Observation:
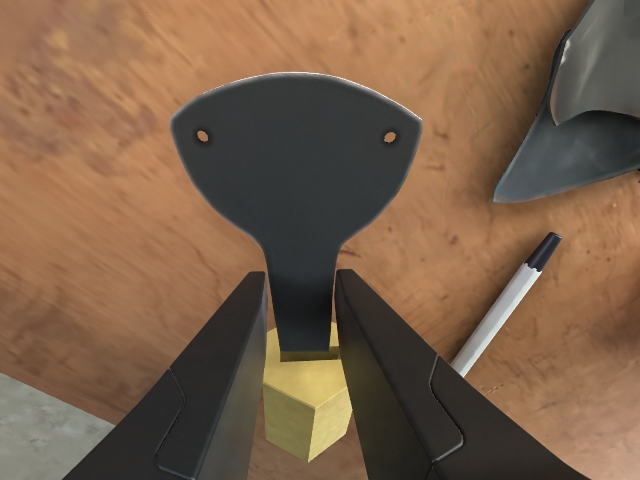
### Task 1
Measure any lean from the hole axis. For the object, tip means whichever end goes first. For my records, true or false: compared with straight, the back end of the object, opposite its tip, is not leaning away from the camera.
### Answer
False

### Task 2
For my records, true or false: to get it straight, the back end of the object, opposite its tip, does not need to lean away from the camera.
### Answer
True

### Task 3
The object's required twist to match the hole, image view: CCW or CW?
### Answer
CCW

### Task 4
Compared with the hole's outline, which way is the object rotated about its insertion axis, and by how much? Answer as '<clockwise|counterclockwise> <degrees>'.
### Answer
clockwise 6

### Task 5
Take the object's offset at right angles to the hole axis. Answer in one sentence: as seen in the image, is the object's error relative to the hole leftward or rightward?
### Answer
Its error is leftward.

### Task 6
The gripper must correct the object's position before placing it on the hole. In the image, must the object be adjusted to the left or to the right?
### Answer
To the right

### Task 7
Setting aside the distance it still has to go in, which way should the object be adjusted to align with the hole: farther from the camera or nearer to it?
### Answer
Farther

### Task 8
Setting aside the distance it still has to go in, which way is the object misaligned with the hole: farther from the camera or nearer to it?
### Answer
Nearer

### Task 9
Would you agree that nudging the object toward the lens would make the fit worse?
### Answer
Yes

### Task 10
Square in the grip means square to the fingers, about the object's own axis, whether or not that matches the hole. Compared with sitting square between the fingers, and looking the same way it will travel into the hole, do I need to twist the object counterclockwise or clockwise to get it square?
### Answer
counterclockwise

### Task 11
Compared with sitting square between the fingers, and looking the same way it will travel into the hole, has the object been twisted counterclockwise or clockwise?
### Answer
clockwise

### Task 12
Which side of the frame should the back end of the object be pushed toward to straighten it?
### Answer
Right

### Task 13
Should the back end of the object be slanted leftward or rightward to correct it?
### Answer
It should be slanted rightward.
